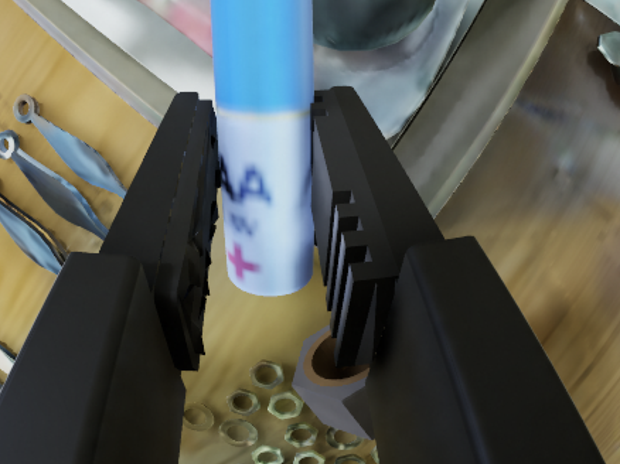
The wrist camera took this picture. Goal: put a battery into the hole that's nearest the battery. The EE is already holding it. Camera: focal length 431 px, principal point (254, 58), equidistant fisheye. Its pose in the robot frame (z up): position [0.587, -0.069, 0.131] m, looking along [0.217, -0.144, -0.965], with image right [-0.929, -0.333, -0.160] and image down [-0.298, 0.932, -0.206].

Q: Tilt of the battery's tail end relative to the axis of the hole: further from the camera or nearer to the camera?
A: Nearer

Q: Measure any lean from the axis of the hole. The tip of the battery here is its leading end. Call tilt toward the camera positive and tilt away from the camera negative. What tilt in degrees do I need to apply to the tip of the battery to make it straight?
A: +13°

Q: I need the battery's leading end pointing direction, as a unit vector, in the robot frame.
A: [-0.30, 0.89, -0.34]

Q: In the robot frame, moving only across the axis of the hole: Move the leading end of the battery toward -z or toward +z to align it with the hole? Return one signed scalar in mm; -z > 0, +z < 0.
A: 6.6

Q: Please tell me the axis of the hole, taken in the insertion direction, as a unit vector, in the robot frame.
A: [-0.70, 0.66, -0.28]

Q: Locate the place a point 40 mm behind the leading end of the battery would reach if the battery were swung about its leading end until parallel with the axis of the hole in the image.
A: (153, 78)

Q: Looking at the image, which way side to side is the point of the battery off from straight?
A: Left

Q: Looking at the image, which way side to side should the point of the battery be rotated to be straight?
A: Right

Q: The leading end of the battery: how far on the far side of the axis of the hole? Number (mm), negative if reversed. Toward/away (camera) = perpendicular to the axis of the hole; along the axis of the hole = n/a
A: -5.9

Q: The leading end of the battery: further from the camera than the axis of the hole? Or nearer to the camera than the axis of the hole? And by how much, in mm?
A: Nearer, 5.9 mm

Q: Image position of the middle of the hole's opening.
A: (349, 349)

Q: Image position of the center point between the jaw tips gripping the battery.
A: (266, 135)

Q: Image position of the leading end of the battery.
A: (270, 275)

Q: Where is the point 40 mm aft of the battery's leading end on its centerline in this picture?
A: (263, 49)

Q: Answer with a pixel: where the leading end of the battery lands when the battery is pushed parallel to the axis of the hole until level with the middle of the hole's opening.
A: (339, 376)
